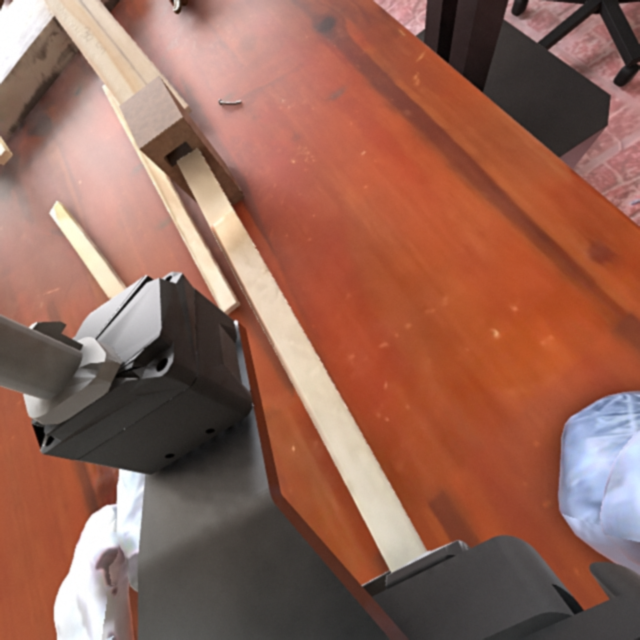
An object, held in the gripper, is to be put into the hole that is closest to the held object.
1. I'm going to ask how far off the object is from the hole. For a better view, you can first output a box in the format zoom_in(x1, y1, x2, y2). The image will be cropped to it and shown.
zoom_in(130, 110, 230, 210)
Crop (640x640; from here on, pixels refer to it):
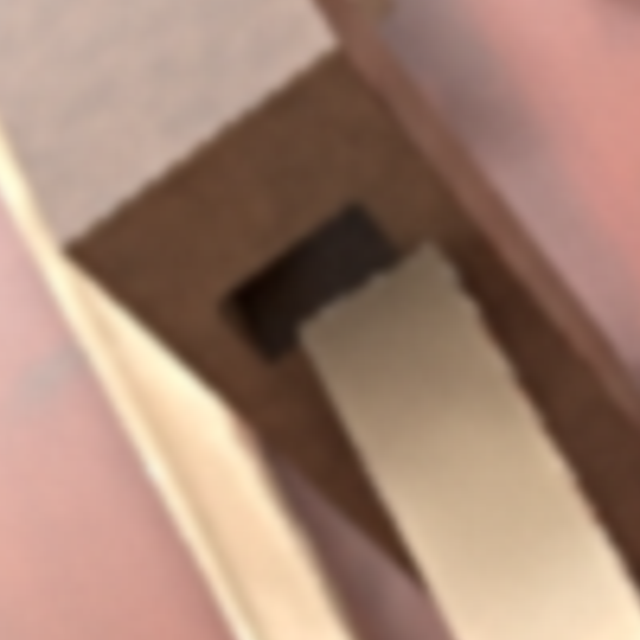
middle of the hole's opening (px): (311, 285)
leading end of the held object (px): (379, 305)
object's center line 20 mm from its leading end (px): (452, 439)
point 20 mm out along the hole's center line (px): (382, 420)
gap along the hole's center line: 0.8 mm
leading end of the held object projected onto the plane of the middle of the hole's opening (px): (376, 300)
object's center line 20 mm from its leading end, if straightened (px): (451, 437)

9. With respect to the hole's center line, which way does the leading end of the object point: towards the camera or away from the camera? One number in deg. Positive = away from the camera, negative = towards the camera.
-0.8

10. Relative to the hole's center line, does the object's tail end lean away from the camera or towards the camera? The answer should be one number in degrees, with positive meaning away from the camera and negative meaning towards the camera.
0.8

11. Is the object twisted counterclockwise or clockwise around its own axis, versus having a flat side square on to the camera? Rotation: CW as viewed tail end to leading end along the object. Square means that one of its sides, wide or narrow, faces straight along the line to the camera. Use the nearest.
counterclockwise

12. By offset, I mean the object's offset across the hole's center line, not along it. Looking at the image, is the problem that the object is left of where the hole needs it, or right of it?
It's right of it.

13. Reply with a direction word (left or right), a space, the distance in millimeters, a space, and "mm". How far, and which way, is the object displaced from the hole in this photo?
right 5.0 mm

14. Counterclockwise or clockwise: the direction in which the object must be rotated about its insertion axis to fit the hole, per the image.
counterclockwise

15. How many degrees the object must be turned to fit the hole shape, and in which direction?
6.1° counterclockwise

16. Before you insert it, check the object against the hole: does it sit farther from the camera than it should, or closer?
Farther

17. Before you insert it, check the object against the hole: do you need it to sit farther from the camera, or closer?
Closer
